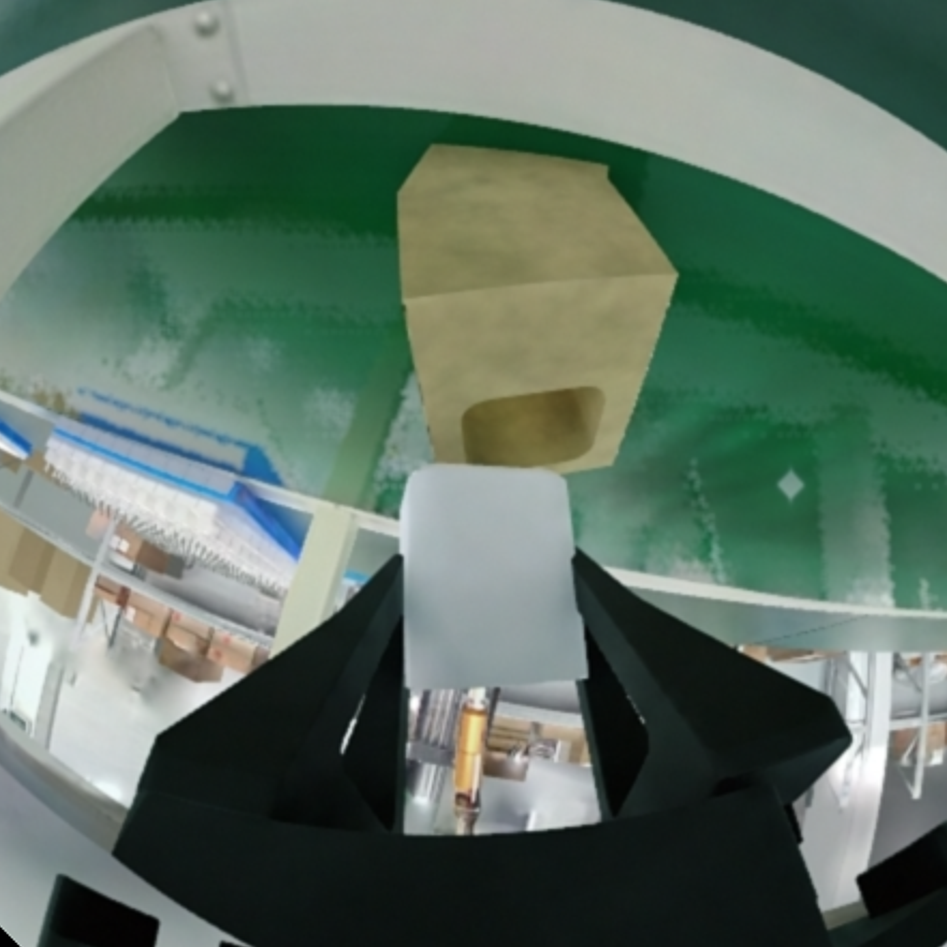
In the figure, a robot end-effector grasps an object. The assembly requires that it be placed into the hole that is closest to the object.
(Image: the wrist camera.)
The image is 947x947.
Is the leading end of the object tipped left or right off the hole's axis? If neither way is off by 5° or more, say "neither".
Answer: Right
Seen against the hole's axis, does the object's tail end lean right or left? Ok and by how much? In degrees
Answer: Left, 8°
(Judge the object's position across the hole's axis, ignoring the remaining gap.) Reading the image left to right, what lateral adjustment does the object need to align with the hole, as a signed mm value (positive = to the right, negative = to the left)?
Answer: +17.3 mm
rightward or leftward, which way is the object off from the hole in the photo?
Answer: leftward
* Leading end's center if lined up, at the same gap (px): [546, 485]
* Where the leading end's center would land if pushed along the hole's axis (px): [468, 438]
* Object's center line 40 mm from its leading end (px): [487, 653]
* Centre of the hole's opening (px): [533, 434]
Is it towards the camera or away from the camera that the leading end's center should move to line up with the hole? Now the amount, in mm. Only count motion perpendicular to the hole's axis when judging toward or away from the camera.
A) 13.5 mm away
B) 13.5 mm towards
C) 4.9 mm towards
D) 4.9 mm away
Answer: D
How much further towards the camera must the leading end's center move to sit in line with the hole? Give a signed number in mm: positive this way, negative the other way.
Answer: -4.9
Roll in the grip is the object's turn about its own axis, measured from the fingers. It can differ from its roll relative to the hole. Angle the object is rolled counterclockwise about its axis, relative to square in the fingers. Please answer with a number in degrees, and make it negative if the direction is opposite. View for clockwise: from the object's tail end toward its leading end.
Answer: -15
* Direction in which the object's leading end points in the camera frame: [-0.07, -0.88, 0.47]
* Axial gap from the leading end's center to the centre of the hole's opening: 16.4 mm
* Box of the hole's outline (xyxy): [461, 387, 606, 473]
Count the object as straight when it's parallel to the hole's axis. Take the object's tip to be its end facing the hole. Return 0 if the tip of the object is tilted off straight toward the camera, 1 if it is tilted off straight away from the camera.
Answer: 0
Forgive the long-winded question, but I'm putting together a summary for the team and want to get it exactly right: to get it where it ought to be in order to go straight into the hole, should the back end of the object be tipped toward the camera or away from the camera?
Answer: Toward
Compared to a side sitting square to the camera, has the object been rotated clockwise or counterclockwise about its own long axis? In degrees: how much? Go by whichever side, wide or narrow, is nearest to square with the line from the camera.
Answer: Clockwise, 14°
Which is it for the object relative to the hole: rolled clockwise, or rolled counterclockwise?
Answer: Clockwise
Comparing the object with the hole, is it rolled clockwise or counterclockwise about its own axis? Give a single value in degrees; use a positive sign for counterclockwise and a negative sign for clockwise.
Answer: -15
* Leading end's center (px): [478, 492]
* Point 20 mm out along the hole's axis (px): [549, 497]
